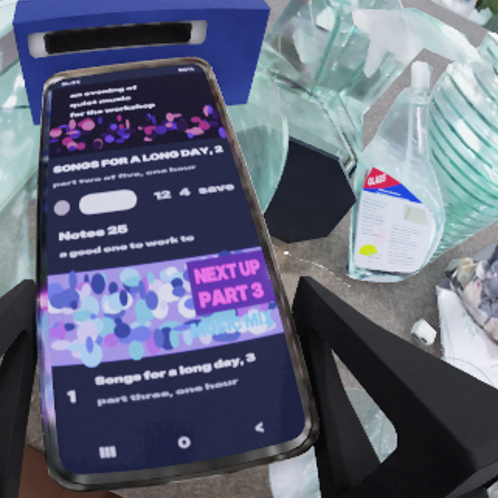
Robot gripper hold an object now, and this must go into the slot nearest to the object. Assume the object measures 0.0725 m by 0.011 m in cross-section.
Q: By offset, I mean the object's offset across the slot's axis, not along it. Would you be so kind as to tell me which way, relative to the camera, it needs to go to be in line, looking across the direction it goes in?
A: Toward the camera

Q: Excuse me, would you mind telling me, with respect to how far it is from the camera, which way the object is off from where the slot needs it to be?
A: Too far from the camera

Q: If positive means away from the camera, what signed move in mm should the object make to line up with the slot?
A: -2.5 mm

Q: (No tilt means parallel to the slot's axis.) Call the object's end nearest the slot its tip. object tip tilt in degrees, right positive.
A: 4

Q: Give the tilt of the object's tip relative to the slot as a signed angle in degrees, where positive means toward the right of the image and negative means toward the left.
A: +4°

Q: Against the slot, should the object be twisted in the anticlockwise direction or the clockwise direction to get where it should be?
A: clockwise

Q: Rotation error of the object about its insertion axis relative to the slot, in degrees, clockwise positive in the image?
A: -4

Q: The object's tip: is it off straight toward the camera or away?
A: Toward, by 2°.
